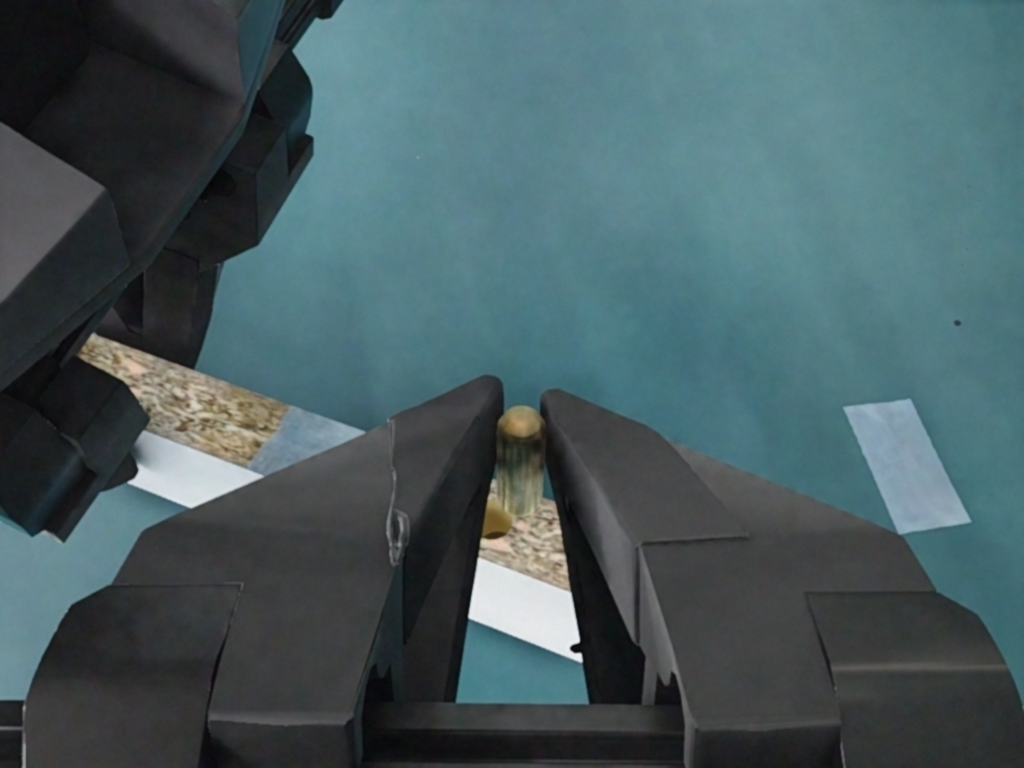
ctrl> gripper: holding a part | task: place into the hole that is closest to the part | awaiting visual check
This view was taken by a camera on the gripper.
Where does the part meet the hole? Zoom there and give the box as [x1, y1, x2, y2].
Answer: [370, 380, 640, 650]
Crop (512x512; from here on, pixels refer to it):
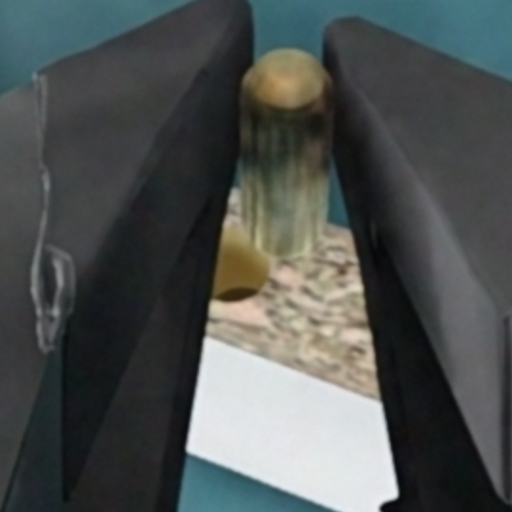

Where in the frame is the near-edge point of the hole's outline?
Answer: (237, 303)

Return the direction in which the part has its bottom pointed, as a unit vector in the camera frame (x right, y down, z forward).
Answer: [-0.01, 0.60, 0.80]

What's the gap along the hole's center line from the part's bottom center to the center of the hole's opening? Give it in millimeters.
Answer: 16.2 mm

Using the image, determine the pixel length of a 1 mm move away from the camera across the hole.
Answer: 9.4

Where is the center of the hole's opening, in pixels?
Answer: (230, 265)

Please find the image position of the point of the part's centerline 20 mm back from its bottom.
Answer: (286, 109)

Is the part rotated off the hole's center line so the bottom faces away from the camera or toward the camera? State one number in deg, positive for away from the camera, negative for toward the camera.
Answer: -8

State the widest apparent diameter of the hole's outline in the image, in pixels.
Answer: 81 px

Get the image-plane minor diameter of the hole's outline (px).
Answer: 76 px

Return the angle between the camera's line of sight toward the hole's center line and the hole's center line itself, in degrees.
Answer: 21°

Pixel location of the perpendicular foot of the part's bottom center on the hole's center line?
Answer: (217, 203)

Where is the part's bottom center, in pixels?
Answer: (282, 231)

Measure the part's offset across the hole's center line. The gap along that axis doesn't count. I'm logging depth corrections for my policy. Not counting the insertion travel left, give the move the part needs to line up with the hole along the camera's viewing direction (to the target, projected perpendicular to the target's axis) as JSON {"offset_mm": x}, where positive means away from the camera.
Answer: {"offset_mm": 3.9}

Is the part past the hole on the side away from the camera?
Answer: No

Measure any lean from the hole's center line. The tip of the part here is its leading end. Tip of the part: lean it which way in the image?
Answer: Right

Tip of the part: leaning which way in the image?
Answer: Left
